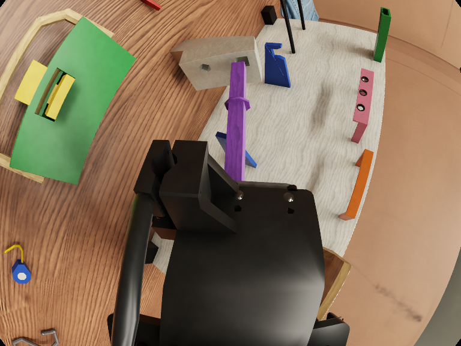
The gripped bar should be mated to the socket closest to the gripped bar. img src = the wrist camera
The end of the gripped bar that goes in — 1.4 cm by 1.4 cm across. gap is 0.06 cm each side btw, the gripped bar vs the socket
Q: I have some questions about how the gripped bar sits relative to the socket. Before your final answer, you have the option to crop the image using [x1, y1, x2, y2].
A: [190, 40, 290, 140]
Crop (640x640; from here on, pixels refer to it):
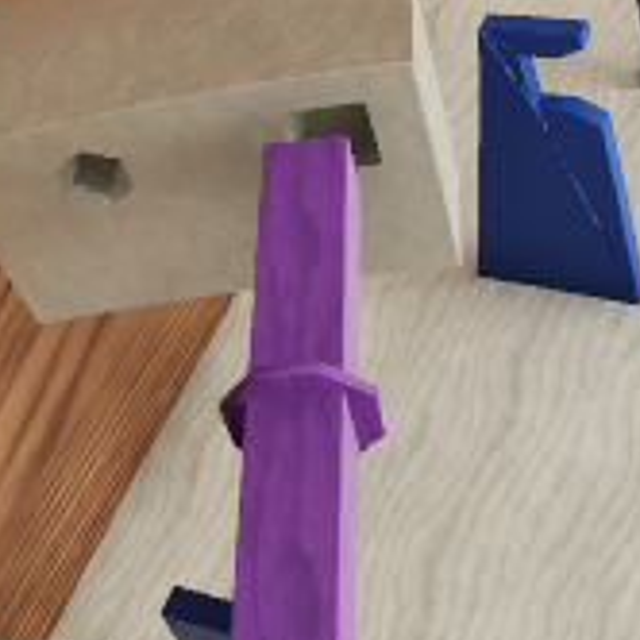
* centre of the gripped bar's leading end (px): [313, 167]
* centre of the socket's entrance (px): [331, 139]
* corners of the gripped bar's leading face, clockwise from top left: [263, 143], [346, 133], [360, 191], [281, 200]
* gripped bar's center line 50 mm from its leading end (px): [304, 391]
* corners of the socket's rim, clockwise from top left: [277, 114], [364, 101], [382, 163], [299, 174]
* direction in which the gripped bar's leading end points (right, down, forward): [0.05, -0.96, 0.29]
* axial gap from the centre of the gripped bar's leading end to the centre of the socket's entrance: 8.3 mm
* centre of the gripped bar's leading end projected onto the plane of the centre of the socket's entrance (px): [315, 137]
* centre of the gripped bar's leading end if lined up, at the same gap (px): [329, 169]
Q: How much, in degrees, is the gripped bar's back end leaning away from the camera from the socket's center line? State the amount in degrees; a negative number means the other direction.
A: 0
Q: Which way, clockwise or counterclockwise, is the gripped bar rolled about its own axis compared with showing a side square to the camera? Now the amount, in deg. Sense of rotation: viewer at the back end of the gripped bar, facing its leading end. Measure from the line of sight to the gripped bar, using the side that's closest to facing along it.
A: counterclockwise, 12°
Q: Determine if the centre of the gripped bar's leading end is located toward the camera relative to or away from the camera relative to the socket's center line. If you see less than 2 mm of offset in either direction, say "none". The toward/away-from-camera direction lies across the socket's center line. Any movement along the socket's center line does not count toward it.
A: none
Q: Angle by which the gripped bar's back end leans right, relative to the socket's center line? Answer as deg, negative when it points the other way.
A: 1
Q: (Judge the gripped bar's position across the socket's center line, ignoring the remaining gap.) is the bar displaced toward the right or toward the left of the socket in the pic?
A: toward the left
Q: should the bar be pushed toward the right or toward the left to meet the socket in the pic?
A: toward the right
